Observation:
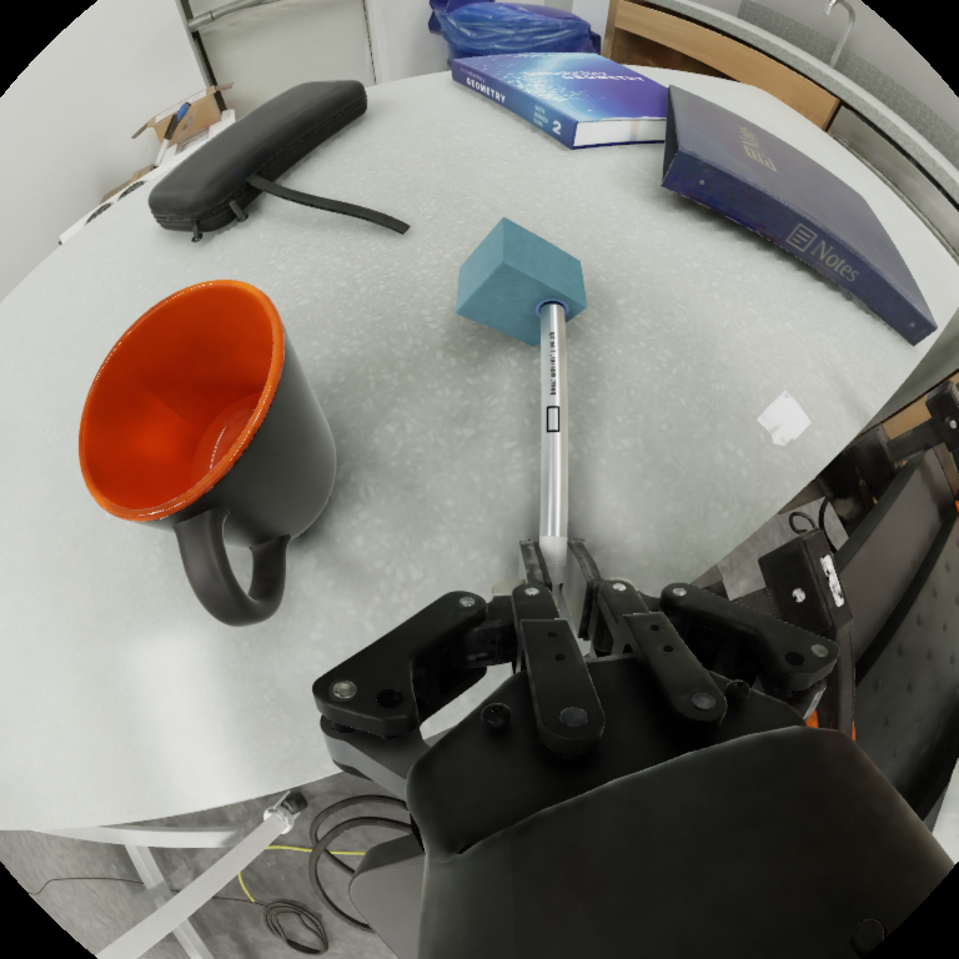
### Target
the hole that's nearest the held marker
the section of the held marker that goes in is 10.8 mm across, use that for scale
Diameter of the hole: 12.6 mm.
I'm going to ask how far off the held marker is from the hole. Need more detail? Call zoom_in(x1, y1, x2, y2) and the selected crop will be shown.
zoom_in(480, 300, 610, 430)
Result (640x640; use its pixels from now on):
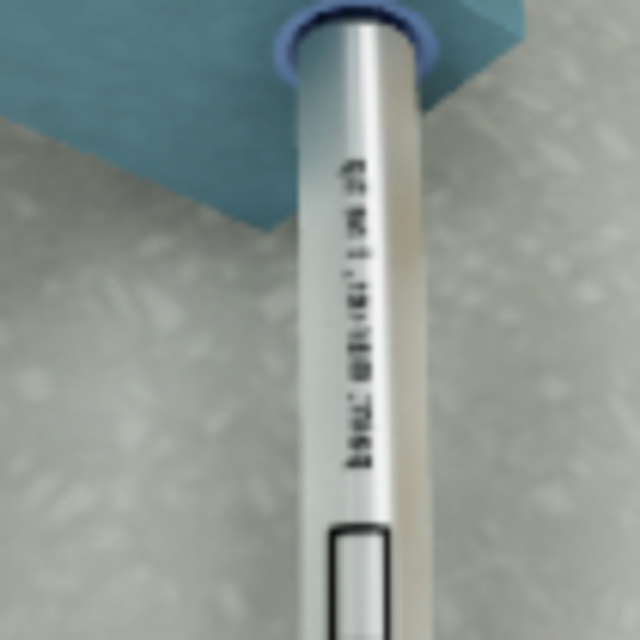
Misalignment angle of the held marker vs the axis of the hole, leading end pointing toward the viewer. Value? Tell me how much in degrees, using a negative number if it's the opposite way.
10
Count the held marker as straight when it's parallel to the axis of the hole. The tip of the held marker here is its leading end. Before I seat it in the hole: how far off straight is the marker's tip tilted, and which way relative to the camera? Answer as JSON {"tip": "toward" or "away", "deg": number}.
{"tip": "toward", "deg": 10}
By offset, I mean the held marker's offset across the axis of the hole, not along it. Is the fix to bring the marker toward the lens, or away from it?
Away from the lens, 3.2 mm.
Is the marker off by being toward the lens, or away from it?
Toward the lens, 3.2 mm.
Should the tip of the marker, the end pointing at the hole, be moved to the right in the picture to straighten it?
No
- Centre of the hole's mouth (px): (355, 51)
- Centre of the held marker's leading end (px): (354, 44)
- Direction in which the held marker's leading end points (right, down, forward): [0.03, -0.99, 0.15]
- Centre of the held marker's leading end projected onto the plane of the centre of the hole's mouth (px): (353, 29)
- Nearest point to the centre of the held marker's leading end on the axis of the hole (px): (356, 67)
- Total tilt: 10 deg
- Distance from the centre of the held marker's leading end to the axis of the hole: 3.2 mm
